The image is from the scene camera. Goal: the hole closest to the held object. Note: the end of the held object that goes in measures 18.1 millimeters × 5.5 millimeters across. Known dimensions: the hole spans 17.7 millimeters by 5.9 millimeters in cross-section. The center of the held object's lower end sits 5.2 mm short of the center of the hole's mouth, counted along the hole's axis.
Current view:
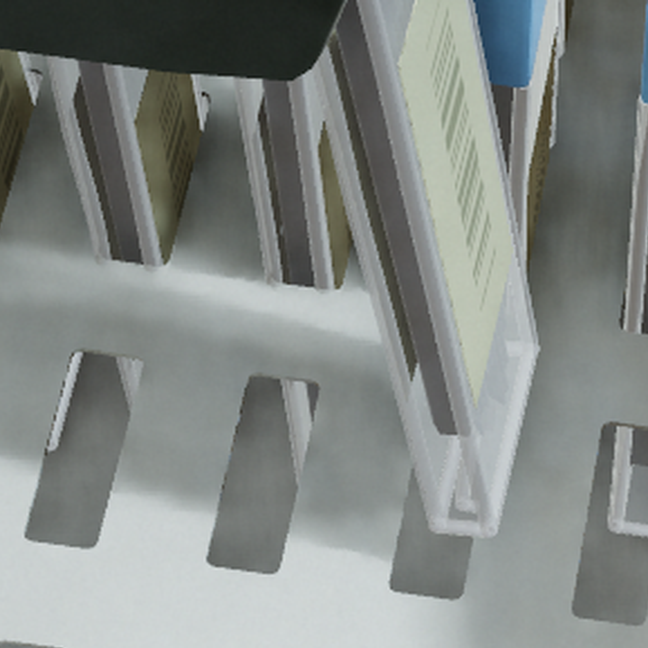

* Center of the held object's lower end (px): (486, 440)
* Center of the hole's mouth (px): (443, 497)
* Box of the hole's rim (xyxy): [385, 395, 499, 602]
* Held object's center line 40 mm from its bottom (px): (406, 85)
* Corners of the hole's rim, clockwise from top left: (424, 395), (499, 405), (462, 602), (385, 592)
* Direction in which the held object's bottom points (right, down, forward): [0.08, 0.51, 0.86]
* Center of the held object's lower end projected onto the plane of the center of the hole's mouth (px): (486, 474)
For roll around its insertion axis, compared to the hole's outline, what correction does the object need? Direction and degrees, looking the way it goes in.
Counterclockwise 2°
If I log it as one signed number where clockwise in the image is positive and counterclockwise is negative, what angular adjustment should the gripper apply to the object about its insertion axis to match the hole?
-2°
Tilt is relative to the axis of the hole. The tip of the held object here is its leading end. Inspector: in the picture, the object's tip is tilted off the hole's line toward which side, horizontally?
Right
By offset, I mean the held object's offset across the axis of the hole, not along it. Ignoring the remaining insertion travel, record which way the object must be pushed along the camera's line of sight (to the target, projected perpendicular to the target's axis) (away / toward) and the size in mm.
Toward, 2 mm
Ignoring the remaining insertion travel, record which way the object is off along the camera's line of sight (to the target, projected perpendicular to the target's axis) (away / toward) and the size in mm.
Away, 2 mm
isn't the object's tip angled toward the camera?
yes
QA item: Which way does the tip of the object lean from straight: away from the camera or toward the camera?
The tip leans 4° toward the camera.
